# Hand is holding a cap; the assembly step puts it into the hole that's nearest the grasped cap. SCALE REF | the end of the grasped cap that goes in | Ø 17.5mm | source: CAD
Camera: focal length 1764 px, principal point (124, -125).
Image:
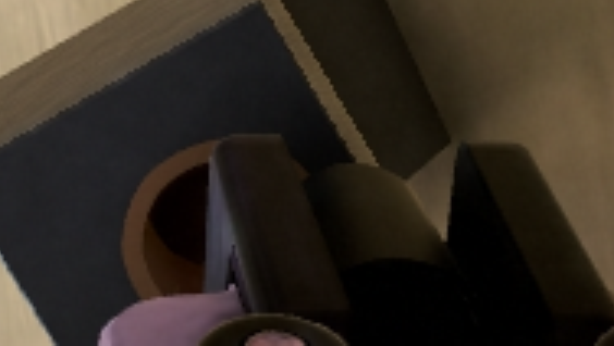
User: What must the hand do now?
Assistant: Swing the cap's rear end 8° to the near side, pivoting on its leading end. Move the cap 12 mm left and 2 mm to the far side. Then slide it straight in.
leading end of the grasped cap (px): (349, 231)
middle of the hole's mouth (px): (228, 242)
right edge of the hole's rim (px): (313, 226)
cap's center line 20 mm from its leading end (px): (384, 336)
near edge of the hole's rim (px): (211, 160)
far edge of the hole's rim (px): (245, 323)
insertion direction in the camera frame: [0.02, -0.14, 0.99]
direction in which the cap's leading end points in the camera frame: [-0.04, -0.28, 0.96]
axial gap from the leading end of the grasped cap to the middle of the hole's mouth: 8 mm
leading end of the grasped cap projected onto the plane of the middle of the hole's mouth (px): (341, 206)
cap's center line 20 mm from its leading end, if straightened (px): (372, 308)
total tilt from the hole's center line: 8°
